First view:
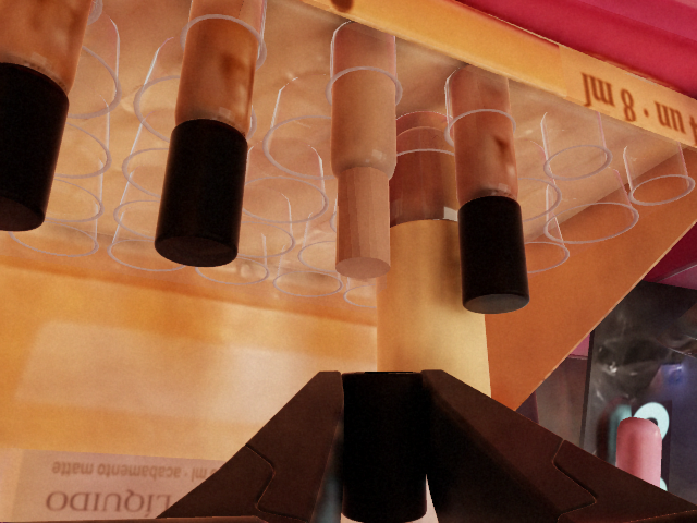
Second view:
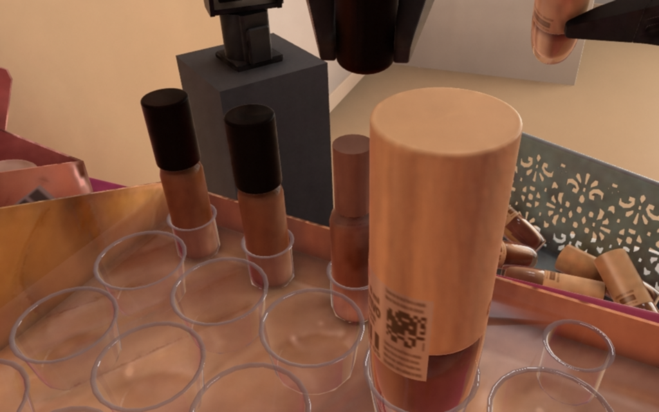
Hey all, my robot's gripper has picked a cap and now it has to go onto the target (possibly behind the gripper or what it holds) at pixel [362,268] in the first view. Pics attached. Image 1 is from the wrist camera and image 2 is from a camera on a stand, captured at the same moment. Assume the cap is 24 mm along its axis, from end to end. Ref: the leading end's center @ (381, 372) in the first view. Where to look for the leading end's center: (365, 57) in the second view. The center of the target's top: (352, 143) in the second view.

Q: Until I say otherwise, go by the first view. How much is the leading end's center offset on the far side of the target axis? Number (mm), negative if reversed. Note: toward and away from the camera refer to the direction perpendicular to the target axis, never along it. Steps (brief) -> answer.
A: The first view: leading end at (381, 372), target at (362, 268)
The second view: leading end at (365, 57), target at (352, 143)
Let g be the gap along the axis, d the offset away from the first view's camera, and s the offset to the right in the first view
s ≈ 3.5 mm
In the first view it looks 18.5 mm out along the axis: 0.92 g + 0.39 d - 0.01 s = 18.5
In the second view it looks 21.4 mm out along the axis: 0.87 g - 0.49 d = 21.4
Solving: g = 22.1 mm, d = -4.5 mm
Final answer: -4.5

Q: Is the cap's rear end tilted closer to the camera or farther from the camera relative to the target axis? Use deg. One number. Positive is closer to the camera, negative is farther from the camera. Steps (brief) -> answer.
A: If it were straight, the cap would be seen about 77° from end-on
It's seen about 91° from end-on
Its rear end leans 91 - 77 = 14° farther from the camera, so its leading end points closer to the camera
Final answer: -14

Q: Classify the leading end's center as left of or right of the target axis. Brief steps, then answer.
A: Leading end at (381, 372), target at (362, 268)
Gap along the axis ≈ 22.0 mm
Pushed straight on, it lands at (380, 259)
Its miss has a component of 17.7 px right
Scale that way ≈ 5.09 px/mm
Offset = 17.7 / 5.09 = 3.5 mm
Final answer: right

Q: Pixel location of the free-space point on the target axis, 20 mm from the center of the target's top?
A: (362, 367)

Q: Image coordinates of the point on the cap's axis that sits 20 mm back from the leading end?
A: (383, 490)

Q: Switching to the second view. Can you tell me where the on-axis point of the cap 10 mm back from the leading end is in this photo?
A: (366, 22)

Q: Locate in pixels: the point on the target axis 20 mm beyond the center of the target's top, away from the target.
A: (351, 72)

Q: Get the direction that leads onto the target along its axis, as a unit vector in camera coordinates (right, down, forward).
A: [0.04, 0.82, 0.58]

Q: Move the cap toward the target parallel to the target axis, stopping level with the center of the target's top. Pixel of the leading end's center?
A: (365, 135)

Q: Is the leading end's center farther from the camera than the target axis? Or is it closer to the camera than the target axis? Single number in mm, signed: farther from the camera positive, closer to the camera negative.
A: 4.5

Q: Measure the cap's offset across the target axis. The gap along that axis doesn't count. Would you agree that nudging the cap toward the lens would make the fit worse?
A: No
